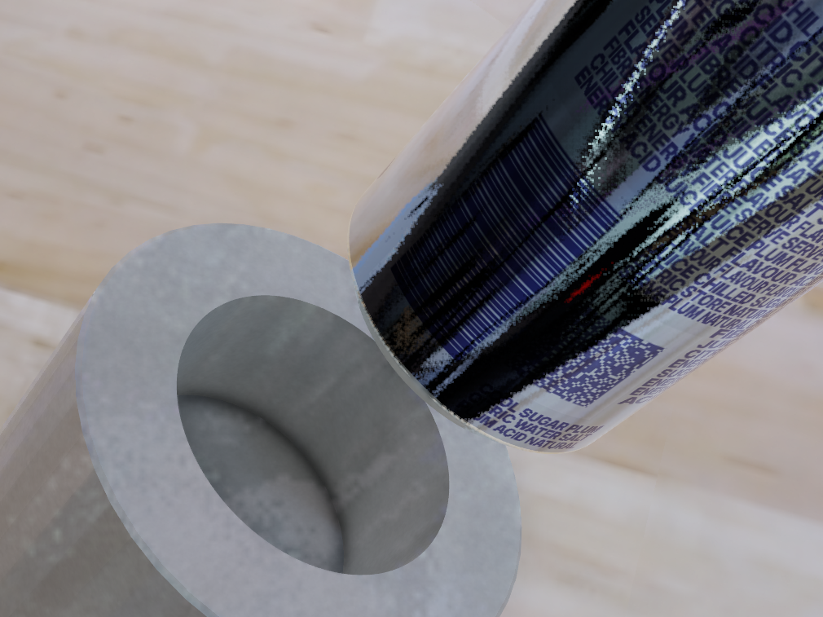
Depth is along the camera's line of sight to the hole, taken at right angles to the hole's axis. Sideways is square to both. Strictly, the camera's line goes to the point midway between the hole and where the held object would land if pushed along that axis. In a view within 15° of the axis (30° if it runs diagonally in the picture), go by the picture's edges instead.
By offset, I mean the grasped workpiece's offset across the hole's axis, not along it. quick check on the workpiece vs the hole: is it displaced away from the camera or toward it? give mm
away from the camera, 7.6 mm
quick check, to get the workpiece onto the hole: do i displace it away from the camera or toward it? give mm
toward the camera, 7.6 mm
